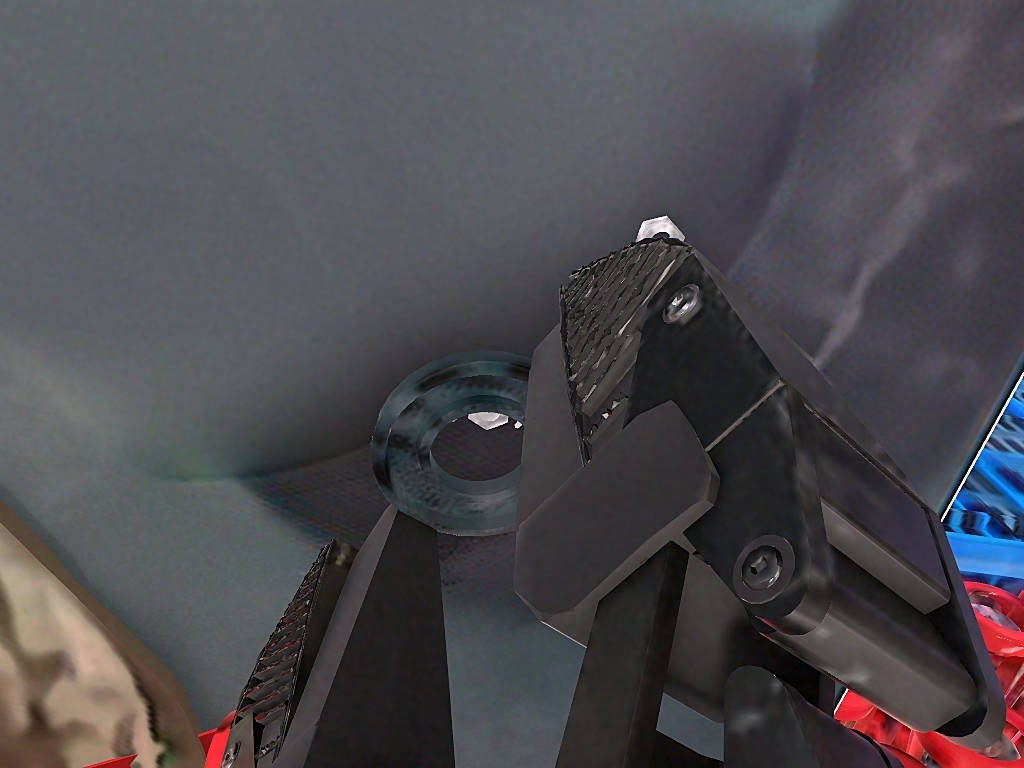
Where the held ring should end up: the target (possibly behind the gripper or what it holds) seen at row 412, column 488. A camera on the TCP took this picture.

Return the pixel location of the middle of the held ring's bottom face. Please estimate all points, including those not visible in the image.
(481, 441)

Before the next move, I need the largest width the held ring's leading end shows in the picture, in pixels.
212

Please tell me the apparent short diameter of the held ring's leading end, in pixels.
168

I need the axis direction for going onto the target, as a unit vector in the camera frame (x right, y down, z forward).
[0.01, -0.44, 0.90]

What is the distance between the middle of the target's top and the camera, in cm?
15.4 cm

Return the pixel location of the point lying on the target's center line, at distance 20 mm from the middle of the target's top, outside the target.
(484, 460)

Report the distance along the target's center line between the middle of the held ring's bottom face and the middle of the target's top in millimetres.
4.7 mm

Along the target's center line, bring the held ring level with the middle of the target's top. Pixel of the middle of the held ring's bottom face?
(482, 430)

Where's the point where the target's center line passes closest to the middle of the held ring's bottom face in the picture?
(487, 422)

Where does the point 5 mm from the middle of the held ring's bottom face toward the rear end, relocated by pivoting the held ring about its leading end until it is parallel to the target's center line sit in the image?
(480, 453)

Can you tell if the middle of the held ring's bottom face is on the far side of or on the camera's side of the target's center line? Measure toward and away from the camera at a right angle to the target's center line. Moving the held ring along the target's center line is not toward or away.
Far side

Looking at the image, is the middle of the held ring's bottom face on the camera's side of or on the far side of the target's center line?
Far side

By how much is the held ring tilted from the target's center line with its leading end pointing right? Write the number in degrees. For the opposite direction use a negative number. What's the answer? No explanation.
-7

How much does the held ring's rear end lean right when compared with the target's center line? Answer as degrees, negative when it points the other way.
7

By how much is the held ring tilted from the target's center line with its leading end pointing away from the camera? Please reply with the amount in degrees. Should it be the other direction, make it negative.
-6

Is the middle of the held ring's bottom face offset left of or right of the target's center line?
Left

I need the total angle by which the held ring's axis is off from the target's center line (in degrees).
9

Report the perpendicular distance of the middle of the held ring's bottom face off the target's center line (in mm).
5.1
